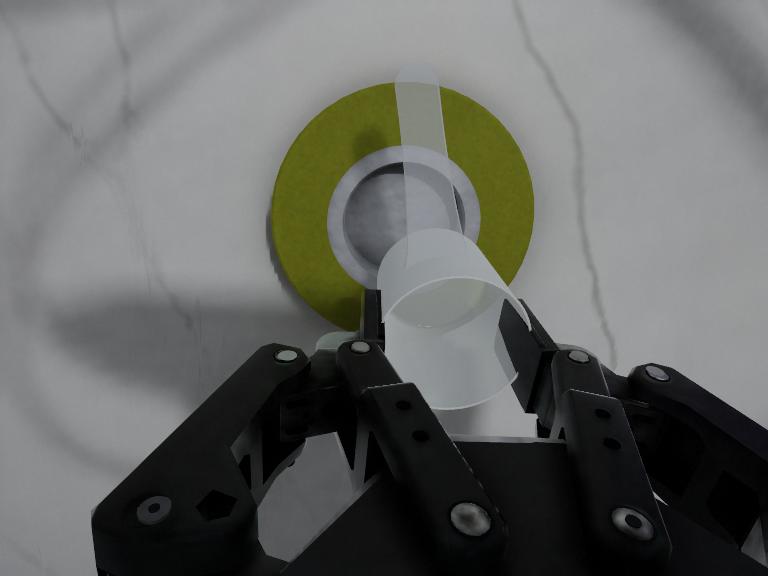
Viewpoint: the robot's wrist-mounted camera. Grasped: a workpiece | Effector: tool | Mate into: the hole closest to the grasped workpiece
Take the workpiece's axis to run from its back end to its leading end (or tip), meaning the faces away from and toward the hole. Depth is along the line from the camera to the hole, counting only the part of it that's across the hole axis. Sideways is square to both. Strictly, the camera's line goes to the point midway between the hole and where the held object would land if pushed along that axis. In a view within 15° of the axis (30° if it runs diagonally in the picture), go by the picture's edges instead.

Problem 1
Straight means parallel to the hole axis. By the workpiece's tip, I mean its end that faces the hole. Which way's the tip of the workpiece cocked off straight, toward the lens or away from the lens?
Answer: Toward
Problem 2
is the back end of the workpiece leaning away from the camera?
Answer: yes
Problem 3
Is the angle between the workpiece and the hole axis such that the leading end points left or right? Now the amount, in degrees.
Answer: Right, 2 deg
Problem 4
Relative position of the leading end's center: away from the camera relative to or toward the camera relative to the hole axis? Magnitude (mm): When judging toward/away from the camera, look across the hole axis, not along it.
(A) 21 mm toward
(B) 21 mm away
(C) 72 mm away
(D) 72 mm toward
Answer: B
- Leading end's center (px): (432, 279)
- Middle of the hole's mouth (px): (404, 225)
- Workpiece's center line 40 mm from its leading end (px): (449, 333)
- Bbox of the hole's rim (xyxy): [342, 161, 465, 282]
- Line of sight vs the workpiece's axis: 26 deg
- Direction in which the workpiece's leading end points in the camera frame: [-0.04, -0.43, 0.90]
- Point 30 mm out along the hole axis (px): (412, 247)
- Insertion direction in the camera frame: [-0.05, -0.37, 0.93]
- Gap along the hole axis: 12 mm
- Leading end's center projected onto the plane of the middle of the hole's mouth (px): (428, 269)
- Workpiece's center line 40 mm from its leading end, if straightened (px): (450, 325)
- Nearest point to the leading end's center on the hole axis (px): (407, 233)
